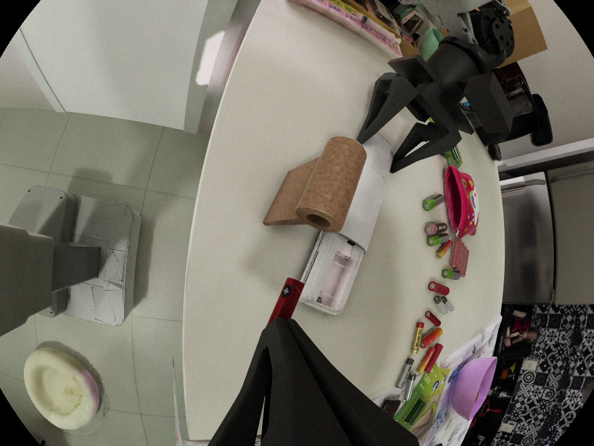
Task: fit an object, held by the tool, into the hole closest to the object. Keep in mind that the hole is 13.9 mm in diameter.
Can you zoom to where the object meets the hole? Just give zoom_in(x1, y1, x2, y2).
zoom_in(230, 200, 380, 350)
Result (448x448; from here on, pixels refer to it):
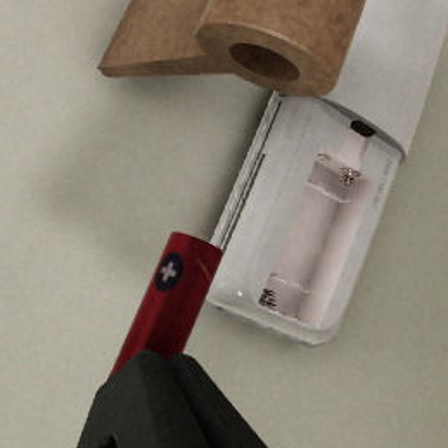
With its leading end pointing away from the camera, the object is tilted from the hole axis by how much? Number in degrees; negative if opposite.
1
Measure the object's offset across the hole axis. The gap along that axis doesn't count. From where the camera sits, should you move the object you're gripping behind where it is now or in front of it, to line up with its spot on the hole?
In front
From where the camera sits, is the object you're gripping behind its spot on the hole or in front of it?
Behind
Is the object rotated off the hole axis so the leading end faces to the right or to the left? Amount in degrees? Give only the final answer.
left, 1 degree
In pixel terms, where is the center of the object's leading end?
(200, 235)
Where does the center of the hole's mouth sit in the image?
(264, 62)
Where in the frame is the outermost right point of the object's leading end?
(226, 245)
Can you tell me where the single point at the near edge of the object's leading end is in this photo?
(202, 232)
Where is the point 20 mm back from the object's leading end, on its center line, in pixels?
(156, 339)
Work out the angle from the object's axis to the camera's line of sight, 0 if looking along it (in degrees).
83 degrees
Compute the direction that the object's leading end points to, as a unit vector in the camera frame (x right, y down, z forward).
[0.38, -0.86, 0.33]
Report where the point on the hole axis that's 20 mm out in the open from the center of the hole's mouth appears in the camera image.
(222, 162)
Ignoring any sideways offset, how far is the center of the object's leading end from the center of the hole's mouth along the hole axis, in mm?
32.6 mm
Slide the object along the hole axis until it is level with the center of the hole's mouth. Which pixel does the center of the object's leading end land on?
(267, 74)
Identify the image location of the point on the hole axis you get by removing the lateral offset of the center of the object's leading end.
(193, 229)
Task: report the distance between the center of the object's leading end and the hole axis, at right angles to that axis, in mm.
5.4 mm
